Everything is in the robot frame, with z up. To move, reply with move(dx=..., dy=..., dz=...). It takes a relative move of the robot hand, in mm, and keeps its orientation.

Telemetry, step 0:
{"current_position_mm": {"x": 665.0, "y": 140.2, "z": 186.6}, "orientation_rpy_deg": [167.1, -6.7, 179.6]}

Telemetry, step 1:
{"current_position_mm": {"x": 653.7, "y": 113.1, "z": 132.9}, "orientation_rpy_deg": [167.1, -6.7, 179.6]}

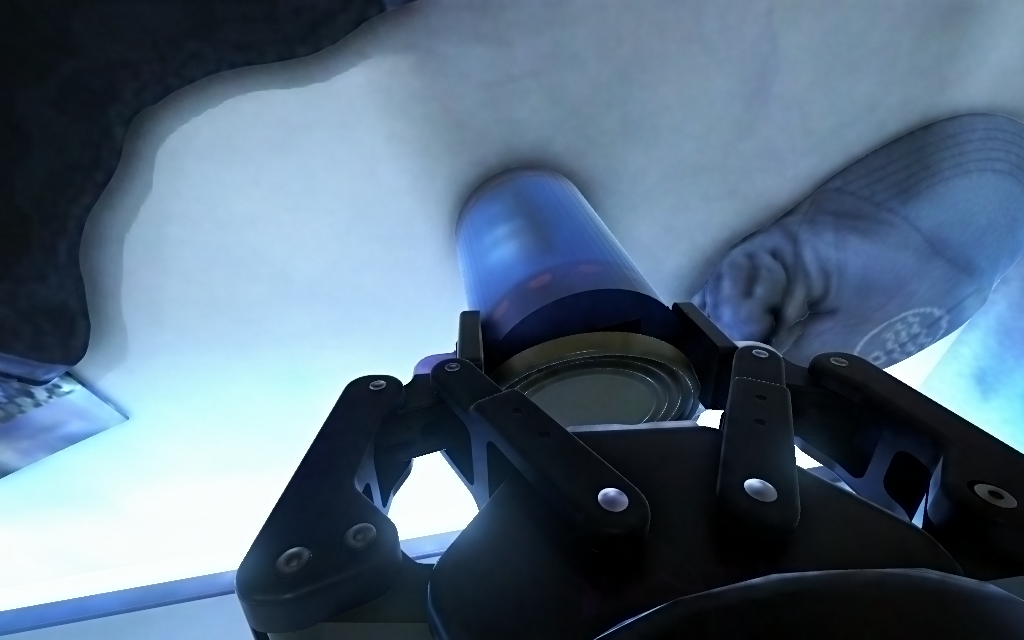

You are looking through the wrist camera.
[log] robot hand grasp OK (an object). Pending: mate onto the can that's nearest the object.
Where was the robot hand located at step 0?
{"x": 665.0, "y": 140.2, "z": 186.6}
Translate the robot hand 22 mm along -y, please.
move(dx=0.0, dy=-22.0, dz=0.0)
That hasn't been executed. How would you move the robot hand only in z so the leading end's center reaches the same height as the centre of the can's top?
move(dx=0.0, dy=0.0, dz=-7.8)
